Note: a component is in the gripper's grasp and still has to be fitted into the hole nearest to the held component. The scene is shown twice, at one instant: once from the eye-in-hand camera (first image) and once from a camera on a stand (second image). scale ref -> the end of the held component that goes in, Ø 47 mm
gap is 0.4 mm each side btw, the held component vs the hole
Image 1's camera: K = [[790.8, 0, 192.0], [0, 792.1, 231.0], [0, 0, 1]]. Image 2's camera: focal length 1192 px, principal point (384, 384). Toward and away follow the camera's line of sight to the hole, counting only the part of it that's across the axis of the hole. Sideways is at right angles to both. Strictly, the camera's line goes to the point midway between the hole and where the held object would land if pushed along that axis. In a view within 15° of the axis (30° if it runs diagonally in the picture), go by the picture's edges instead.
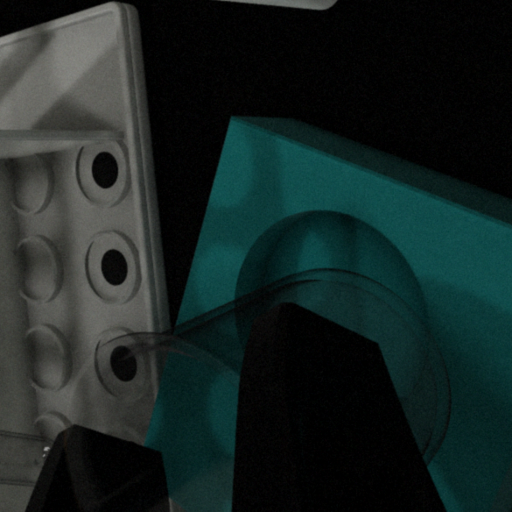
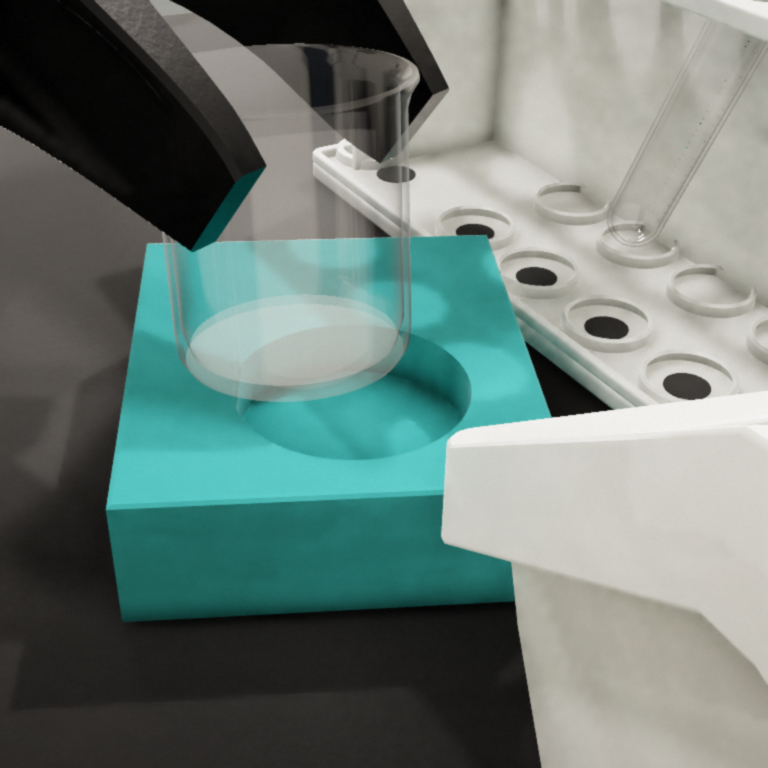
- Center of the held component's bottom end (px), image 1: (345, 374)
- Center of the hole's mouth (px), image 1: (323, 320)
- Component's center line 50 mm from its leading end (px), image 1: (195, 479)
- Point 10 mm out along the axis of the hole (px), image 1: (299, 328)
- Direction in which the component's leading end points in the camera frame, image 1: [0.63, -0.20, 0.75]
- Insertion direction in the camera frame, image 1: [0.63, -0.09, 0.77]
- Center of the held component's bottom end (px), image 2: (295, 349)
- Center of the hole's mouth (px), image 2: (351, 386)
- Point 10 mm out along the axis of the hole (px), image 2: (351, 344)
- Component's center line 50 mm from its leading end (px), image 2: (278, 103)
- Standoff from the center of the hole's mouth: 5.5 mm
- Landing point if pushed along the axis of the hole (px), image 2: (295, 371)
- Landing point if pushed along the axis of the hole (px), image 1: (358, 368)
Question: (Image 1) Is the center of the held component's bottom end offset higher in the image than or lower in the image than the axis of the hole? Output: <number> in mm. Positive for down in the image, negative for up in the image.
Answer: 12.2
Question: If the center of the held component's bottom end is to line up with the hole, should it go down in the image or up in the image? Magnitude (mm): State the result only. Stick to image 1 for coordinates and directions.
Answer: Up, 12.2 mm
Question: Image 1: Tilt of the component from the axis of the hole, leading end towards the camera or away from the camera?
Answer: Towards
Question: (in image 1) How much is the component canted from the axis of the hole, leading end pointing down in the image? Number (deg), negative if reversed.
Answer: -5.5
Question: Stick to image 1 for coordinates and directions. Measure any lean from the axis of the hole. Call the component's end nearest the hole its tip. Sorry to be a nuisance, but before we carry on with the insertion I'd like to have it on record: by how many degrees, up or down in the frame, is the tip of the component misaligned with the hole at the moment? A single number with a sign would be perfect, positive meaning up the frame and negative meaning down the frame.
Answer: +5.5°
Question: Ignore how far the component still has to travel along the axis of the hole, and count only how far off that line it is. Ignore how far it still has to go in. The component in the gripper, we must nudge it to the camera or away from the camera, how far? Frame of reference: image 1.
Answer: Away from the camera, 3.1 mm.
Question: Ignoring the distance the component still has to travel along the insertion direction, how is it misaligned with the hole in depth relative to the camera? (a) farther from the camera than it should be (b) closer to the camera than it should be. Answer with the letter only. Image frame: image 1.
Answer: b
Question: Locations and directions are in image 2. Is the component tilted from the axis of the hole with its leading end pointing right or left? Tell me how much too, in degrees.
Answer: Right, 2.1°
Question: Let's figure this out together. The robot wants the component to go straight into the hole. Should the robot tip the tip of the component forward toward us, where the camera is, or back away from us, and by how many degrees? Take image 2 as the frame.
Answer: Back away from us, 6.0 degrees.
